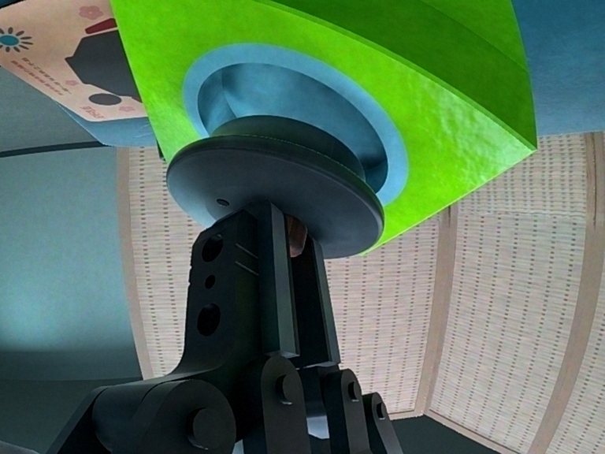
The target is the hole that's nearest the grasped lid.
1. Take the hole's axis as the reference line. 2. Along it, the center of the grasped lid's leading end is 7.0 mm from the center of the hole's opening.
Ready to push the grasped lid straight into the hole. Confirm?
Not yet. Swing the grasped lid's tail end 10° to the left and 6° away from the viewer, pivoting on its leading end. Shift the grasped lid 3.0 mm to the left and 2.0 mm toward the viewer. Then guide it straight in.
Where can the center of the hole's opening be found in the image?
[285, 146]
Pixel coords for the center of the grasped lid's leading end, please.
[283, 172]
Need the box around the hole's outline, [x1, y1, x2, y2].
[197, 63, 387, 204]
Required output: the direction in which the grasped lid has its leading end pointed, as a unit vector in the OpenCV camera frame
[0.21, -0.89, 0.40]
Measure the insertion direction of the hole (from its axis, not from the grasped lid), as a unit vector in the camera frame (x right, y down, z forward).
[0.39, -0.86, 0.34]
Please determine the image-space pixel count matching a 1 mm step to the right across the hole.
3.3
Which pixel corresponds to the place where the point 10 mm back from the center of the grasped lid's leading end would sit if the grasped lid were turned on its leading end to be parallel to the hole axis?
[269, 199]
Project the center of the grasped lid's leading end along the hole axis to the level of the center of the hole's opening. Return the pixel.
[292, 154]
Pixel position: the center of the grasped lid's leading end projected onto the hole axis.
[276, 164]
